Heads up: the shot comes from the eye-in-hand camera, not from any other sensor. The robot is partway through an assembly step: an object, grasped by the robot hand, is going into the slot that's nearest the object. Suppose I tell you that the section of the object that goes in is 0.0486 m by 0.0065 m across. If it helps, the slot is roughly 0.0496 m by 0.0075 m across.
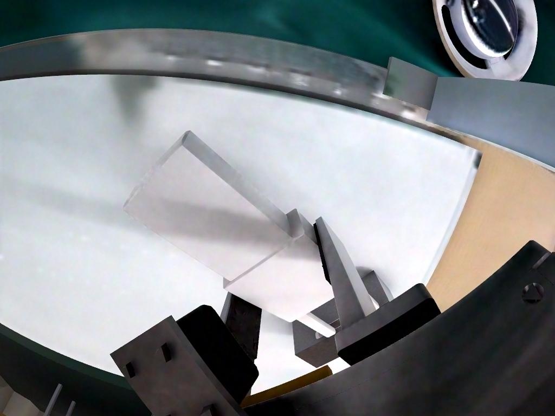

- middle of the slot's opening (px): (343, 319)
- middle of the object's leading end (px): (352, 320)
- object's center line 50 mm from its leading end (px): (317, 296)
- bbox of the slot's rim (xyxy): [317, 300, 370, 337]
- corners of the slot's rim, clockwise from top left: (317, 330), (368, 300), (370, 307), (319, 337)
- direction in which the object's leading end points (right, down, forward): [0.63, 0.59, 0.50]
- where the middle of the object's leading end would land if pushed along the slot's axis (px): (352, 321)
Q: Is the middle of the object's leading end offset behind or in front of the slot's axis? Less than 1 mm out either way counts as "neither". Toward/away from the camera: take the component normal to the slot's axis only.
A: in front
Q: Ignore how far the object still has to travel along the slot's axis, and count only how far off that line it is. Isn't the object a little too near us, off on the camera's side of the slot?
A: Yes
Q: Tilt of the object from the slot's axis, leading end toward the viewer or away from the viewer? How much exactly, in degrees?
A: away, 10°
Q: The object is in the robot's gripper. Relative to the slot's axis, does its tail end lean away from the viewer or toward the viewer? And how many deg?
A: toward, 10°
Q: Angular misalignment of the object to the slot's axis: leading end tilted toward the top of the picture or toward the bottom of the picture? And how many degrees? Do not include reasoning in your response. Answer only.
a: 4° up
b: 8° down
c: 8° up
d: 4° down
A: a
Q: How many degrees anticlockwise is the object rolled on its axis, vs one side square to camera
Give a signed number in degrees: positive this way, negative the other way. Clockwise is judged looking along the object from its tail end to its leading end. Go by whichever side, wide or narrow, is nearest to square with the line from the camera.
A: -28
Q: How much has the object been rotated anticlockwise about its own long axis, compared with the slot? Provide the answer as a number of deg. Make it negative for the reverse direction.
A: 0
